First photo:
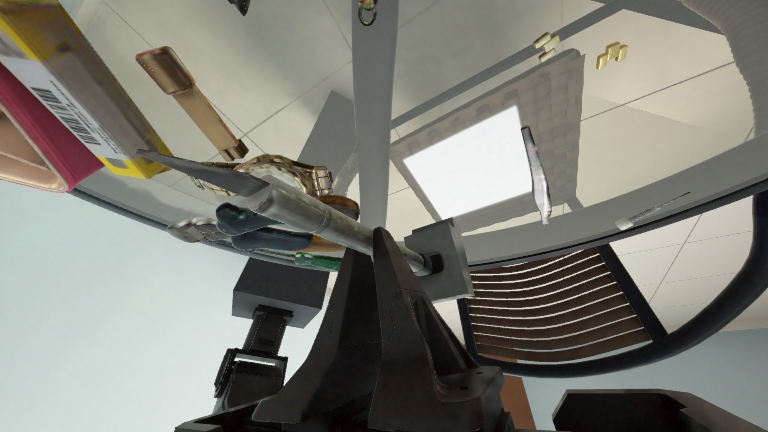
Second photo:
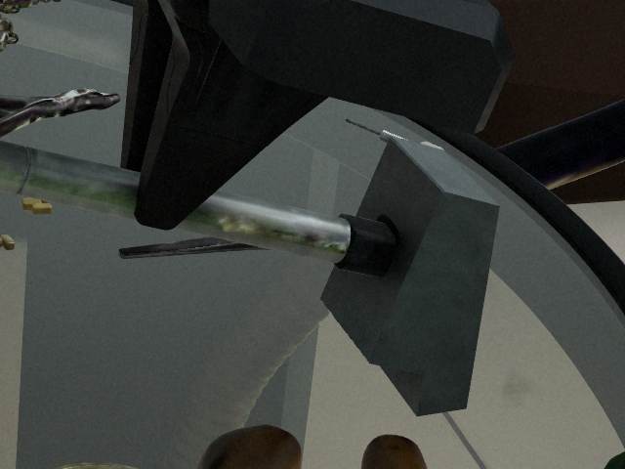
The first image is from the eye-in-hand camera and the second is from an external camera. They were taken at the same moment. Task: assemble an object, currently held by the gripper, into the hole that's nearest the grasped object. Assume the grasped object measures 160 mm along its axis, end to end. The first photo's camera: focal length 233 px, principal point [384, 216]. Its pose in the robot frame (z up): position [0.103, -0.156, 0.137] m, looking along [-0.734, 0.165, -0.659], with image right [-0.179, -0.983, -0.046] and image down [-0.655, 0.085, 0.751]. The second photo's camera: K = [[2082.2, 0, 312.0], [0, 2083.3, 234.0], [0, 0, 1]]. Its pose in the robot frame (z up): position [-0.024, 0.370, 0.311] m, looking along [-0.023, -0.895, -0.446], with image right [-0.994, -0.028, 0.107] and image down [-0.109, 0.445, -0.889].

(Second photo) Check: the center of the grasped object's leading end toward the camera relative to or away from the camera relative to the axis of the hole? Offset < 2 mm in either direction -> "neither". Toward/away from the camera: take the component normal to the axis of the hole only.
Toward
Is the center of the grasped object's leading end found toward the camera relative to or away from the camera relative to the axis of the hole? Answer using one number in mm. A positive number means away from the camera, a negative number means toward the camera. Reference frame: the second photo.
-6
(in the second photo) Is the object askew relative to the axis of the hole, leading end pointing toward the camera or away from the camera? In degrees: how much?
0°
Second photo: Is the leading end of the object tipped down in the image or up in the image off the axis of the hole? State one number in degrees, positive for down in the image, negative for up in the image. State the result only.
-1
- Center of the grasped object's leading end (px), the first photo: [423, 266]
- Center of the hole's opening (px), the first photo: [431, 263]
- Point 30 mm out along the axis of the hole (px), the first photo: [415, 255]
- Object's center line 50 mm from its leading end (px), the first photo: [390, 251]
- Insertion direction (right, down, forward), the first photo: [0.52, 0.33, 0.79]
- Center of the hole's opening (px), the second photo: [380, 247]
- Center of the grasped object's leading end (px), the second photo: [383, 250]
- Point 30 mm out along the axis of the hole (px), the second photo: [289, 225]
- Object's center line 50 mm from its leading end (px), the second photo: [226, 215]
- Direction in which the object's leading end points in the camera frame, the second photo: [0.87, 0.19, 0.46]
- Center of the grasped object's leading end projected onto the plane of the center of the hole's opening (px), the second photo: [390, 252]
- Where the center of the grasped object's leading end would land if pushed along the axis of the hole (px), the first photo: [424, 266]
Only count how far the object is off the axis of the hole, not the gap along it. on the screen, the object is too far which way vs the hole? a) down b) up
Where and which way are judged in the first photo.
a
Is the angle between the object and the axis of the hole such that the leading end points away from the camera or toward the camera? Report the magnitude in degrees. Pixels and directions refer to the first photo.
Toward, 1°
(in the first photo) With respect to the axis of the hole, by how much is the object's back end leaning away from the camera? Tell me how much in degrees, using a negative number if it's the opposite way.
+1
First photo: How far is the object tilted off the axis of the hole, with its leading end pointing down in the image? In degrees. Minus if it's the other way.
+1
